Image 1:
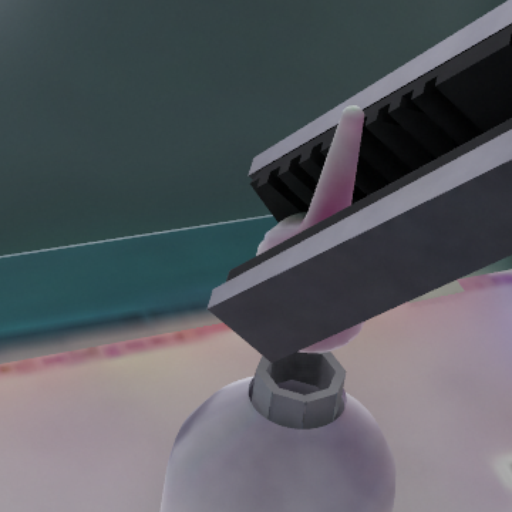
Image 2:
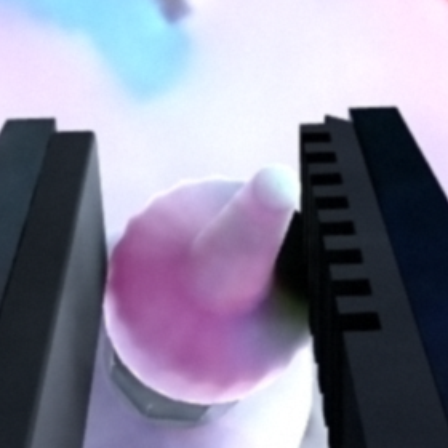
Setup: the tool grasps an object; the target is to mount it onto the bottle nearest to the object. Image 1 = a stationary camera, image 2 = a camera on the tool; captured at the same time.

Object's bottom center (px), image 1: (304, 313)
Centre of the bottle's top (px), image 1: (301, 371)
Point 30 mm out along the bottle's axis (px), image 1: (328, 203)
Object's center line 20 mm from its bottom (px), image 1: (331, 202)
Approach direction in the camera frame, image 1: [-0.04, 0.72, 0.69]
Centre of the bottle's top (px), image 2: (182, 342)
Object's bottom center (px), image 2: (203, 305)
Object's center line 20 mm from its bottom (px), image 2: (234, 247)
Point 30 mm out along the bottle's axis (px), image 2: (228, 242)
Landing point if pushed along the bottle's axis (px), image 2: (189, 333)
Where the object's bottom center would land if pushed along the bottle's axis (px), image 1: (295, 366)

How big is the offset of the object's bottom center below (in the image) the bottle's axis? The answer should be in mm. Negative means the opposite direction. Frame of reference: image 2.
-0.9

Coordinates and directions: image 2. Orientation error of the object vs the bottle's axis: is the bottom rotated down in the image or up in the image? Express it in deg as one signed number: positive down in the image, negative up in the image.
-3

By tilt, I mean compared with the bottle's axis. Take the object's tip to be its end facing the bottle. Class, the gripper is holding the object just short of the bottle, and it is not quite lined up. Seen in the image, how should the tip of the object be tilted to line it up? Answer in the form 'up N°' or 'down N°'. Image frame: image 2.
down 3°

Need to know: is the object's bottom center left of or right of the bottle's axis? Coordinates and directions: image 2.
Right

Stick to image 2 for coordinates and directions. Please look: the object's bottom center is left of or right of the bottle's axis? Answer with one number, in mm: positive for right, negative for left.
+0.7
